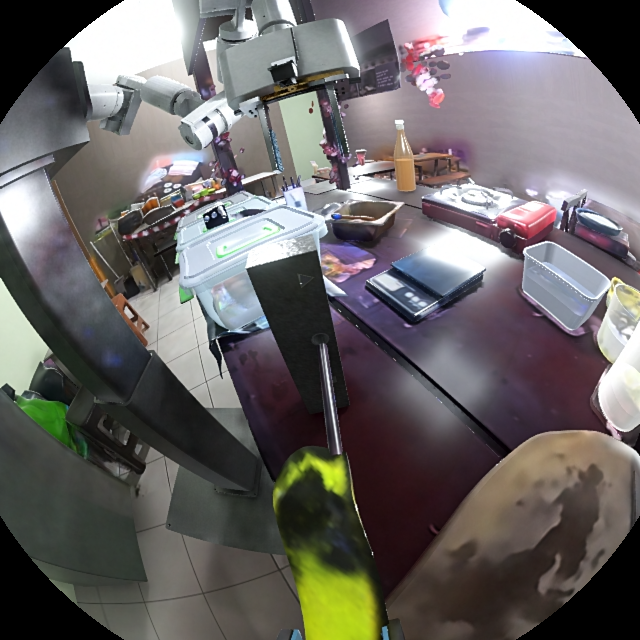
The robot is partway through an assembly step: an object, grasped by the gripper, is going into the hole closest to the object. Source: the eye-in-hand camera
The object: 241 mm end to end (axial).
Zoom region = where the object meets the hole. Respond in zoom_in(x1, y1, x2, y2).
zoom_in(260, 280, 360, 380)
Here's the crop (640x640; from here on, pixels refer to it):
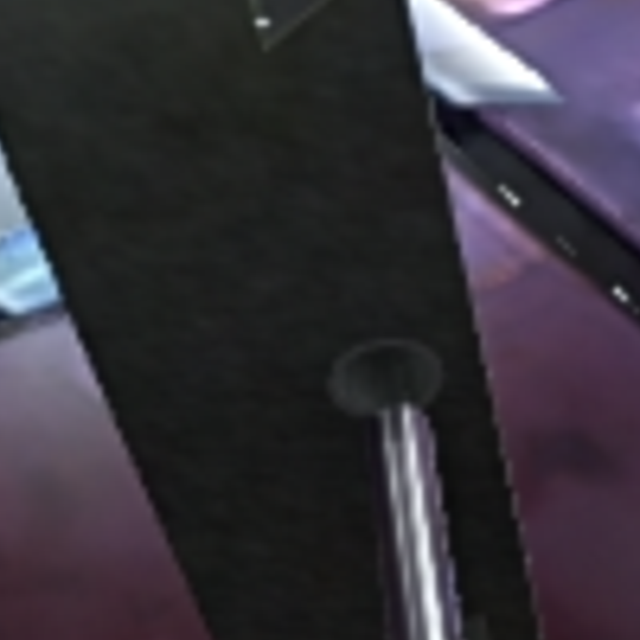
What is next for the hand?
Tilt the object's rear end 3° further from the camera, pivoting on its leading end. Move the object 2 mm nearer to the camera. Then guide it straight in.
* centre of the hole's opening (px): (386, 380)
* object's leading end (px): (397, 428)
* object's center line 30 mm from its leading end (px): (429, 611)
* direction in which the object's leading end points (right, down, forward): [-0.11, -0.60, 0.79]
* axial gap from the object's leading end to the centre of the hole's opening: 7 mm
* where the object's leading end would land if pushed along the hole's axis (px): (389, 391)
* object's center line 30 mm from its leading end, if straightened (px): (435, 618)
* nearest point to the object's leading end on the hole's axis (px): (393, 417)
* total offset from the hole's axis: 2 mm
